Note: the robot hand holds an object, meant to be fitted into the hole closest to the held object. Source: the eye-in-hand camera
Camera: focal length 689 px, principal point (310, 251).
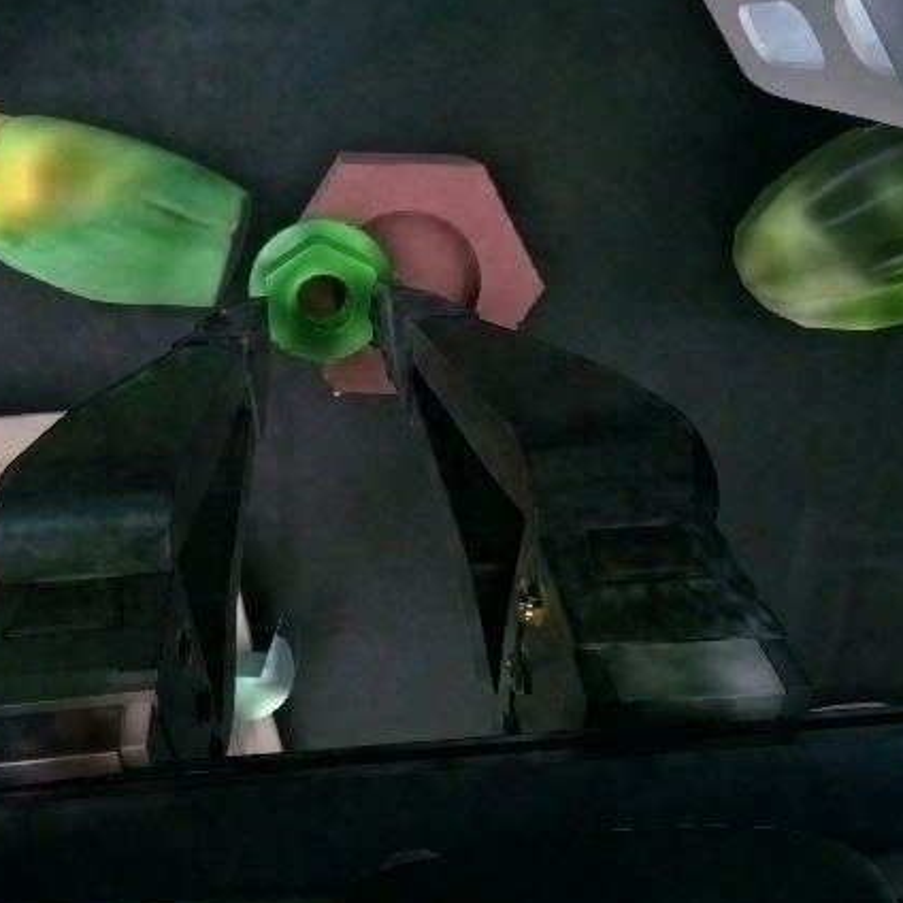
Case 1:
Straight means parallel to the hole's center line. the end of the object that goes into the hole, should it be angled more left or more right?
right
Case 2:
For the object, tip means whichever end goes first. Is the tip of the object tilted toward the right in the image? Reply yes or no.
no
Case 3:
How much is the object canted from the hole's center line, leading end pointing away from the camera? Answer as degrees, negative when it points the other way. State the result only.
2
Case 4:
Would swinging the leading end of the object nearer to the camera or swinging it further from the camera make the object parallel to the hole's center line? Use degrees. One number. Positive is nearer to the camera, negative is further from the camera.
2
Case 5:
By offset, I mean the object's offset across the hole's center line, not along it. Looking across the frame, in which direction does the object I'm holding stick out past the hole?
To the left.
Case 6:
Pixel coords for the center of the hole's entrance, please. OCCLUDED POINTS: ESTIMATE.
(405, 283)
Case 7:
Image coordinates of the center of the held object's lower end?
(321, 290)
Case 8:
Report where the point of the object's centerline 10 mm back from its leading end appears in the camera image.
(322, 300)
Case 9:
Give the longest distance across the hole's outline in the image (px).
150
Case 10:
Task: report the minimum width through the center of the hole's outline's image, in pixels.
143
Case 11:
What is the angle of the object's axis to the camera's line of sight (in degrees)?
13
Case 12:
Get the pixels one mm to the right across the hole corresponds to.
4.4
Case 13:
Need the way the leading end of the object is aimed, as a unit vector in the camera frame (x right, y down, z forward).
[-0.01, -0.17, 0.98]
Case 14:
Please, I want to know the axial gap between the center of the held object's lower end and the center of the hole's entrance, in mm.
1.1
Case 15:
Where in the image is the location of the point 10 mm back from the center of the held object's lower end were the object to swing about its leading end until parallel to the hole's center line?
(319, 302)
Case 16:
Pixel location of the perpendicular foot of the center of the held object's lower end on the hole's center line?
(406, 285)
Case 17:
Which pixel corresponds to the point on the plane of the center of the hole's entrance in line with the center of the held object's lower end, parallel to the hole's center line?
(321, 288)
